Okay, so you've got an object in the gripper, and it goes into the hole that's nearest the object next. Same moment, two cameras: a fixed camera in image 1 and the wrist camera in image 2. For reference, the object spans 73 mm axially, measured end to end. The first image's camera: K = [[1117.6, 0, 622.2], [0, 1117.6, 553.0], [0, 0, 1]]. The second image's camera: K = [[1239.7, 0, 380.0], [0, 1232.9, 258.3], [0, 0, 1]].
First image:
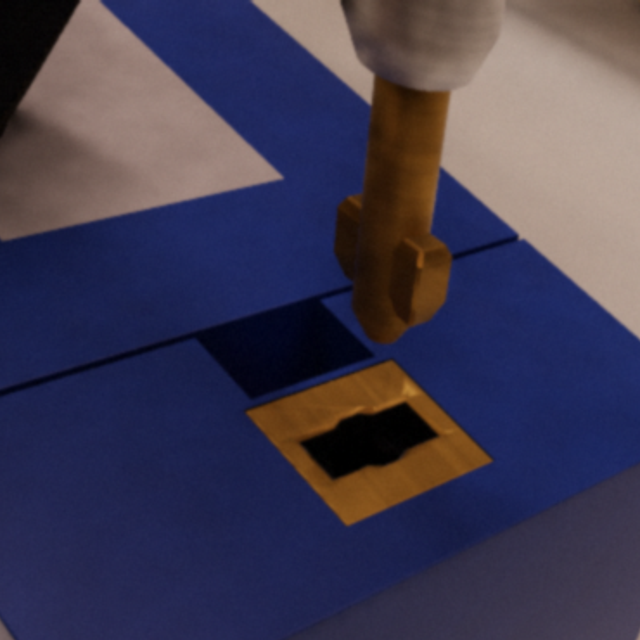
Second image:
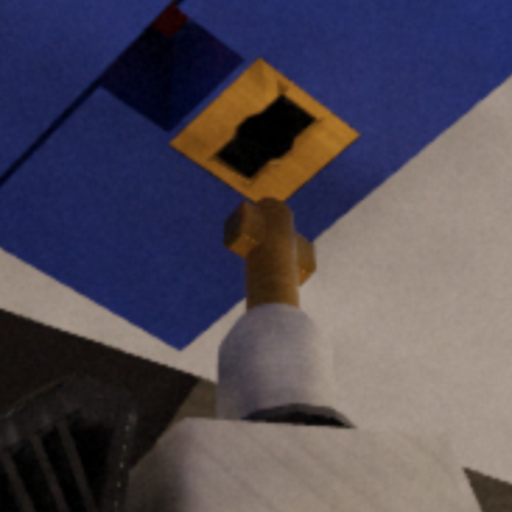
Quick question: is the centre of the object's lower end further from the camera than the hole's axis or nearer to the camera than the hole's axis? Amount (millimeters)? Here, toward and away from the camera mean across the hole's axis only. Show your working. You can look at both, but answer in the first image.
The first image: leading end at (381, 336), hole at (371, 435)
The second image: leading end at (268, 205), hole at (265, 139)
Let g be the gap along the axis, d the offset away from the first image's camera, and s the offset to the right in the first image
s ≈ 0.0 mm
In the first image it looks 9.2 mm out along the axis: 0.72 g + 0.69 d = 9.2
In the second image it looks 8.2 mm out along the axis: 0.58 g - 0.81 d - 0.11 s = 8.2
Solving: g = 13.3 mm, d = -0.6 mm
=> 0.6 mm nearer

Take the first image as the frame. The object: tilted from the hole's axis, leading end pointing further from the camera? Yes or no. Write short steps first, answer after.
If it were straight, the object would be seen about 51° from end-on
It's seen about 56° from end-on
Its tail end leans 56 - 51 = 5° further from the camera, so its leading end points nearer to the camera
=> No
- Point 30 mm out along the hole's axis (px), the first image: (399, 171)
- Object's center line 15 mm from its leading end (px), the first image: (400, 186)
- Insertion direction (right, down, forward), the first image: [-0.24, 0.65, 0.72]
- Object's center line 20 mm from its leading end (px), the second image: (272, 305)
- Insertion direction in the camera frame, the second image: [-0.09, -0.66, 0.75]
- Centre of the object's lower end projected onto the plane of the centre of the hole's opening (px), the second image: (265, 143)
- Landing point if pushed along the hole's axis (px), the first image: (370, 439)
